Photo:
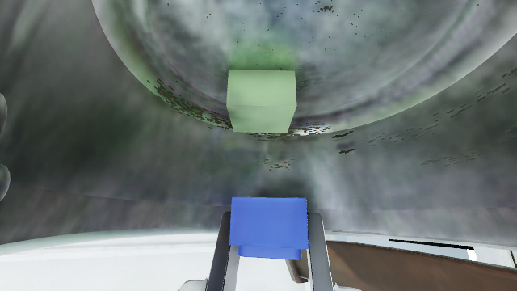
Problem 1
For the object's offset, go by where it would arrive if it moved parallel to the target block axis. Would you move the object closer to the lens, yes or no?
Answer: Yes

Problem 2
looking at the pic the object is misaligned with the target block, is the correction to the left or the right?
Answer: to the left

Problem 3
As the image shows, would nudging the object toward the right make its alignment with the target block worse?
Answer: Yes

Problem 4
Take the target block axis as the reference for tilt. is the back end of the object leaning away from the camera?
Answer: yes

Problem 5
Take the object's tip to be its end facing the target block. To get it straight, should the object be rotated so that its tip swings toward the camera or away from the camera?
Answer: Away from the camera
